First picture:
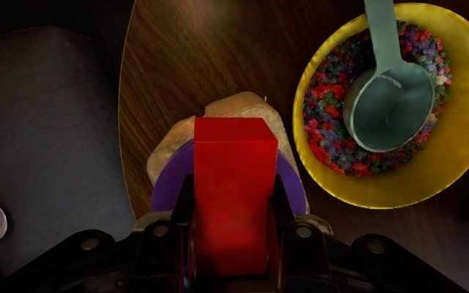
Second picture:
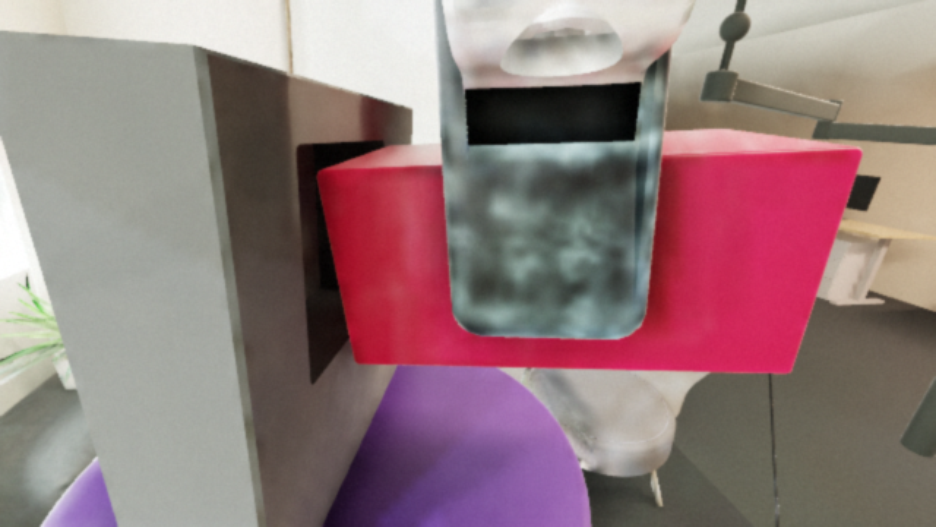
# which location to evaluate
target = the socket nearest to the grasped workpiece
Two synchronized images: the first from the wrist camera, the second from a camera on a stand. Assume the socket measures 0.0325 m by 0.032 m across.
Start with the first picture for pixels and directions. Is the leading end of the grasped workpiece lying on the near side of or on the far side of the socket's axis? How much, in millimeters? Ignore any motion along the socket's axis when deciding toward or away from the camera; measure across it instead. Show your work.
The first picture: leading end at (228, 252), socket at (232, 257)
The second picture: leading end at (372, 242), socket at (353, 243)
Let g be the gap along the axis, d the offset away from the first picture's camera, and s the offset to the right in the first picture
s ≈ -2.0 mm
In the first picture it looks 2.0 mm out along the axis: 0.83 g + 0.56 d = 2.0
In the second picture it looks -0.6 mm across the axis (down is positive): 0.96 d + 0.28 s = -0.6
Solving: g = 2.4 mm, d = 0.0 mm
Final answer: 0.0 mm

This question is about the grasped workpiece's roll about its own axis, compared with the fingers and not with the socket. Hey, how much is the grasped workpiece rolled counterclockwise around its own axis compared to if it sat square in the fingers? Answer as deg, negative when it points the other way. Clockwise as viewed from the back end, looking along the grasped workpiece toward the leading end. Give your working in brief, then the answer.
Across its leading end, its midline runs from (195, 253) to (259, 251)
Square in the fingers, that would run from (196, 251) to (260, 253)
So it's rolled about 6° counterclockwise
Final answer: 6

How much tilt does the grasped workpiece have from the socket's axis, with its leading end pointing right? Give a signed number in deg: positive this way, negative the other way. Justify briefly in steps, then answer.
Leading end at (228, 252)
50 mm back along its center line: (232, 150)
If it were straight, that would be at (228, 144)
The difference has a component of 3.6 px right
At about 2.5 px/mm, that's 3.6 / 2.5 = 1.4 mm
Its back end leans asin(1.4 / 50) = 2° that way, so its leading end points left
Final answer: -2

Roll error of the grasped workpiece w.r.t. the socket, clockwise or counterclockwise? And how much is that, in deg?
Counterclockwise, 4°

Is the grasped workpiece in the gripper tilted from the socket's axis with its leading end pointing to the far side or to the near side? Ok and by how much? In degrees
Far side, 7°

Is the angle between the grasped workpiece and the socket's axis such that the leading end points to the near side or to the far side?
Far side
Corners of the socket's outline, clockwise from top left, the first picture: (199, 238), (263, 237), (273, 280), (193, 281)
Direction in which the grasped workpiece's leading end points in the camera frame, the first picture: [-0.04, 0.93, 0.37]
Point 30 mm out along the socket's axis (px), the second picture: (537, 263)
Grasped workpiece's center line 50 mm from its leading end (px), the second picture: (689, 237)
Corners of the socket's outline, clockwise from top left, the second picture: (295, 143), (384, 140), (382, 294), (311, 387)
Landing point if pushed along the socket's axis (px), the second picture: (357, 241)
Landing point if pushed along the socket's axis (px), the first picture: (228, 257)
